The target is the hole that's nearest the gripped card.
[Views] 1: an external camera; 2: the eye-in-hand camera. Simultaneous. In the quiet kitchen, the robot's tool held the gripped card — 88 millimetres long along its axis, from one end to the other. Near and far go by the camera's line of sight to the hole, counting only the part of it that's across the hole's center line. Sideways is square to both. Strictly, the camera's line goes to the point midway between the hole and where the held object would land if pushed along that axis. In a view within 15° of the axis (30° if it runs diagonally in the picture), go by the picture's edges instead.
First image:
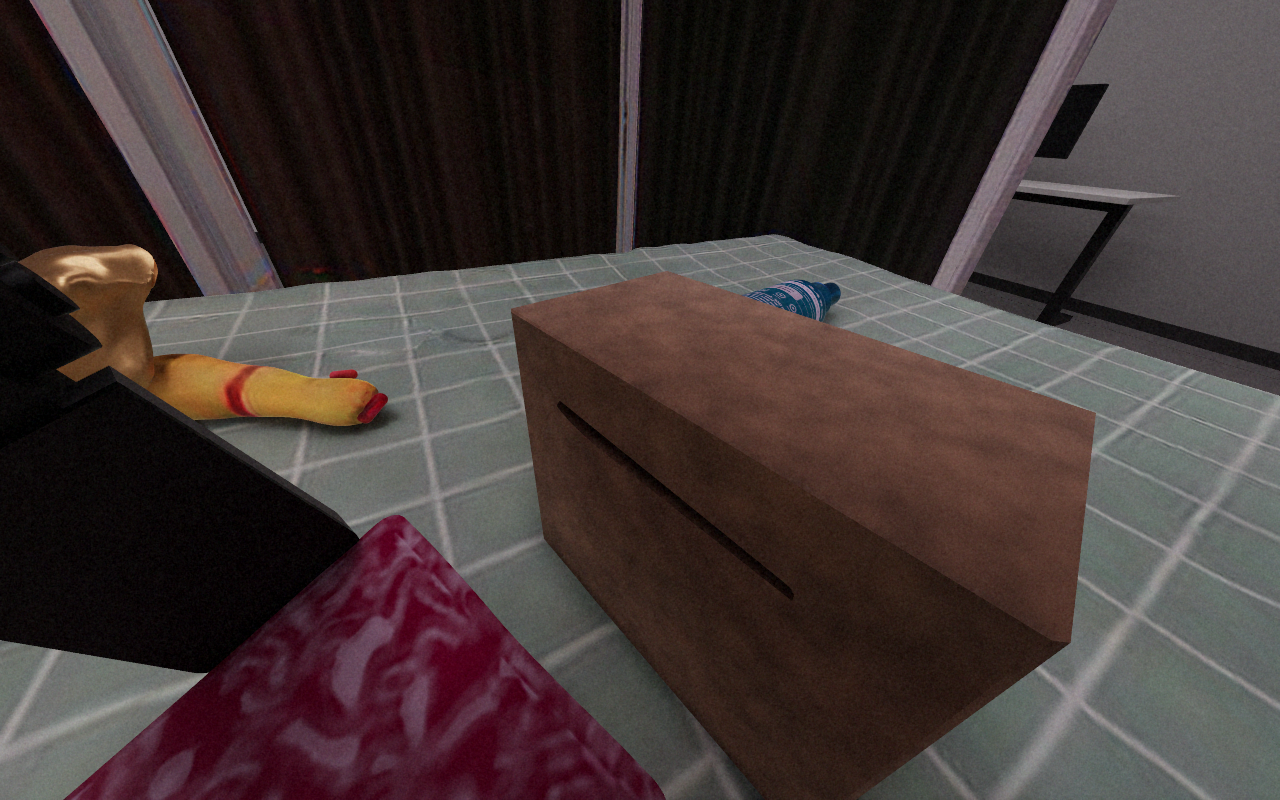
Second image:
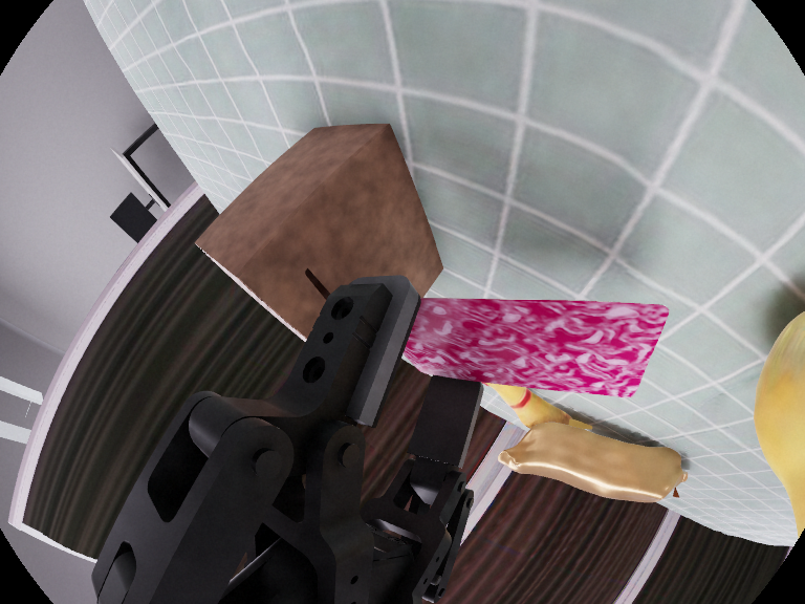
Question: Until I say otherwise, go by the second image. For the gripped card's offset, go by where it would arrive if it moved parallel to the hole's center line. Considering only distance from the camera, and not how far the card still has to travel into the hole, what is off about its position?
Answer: It is too close to the camera

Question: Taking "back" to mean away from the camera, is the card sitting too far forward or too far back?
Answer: too far forward

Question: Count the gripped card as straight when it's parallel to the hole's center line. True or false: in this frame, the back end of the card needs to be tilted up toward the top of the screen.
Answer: False

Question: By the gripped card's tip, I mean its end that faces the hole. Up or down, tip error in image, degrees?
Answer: Down 18°

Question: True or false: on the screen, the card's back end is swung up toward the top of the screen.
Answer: True
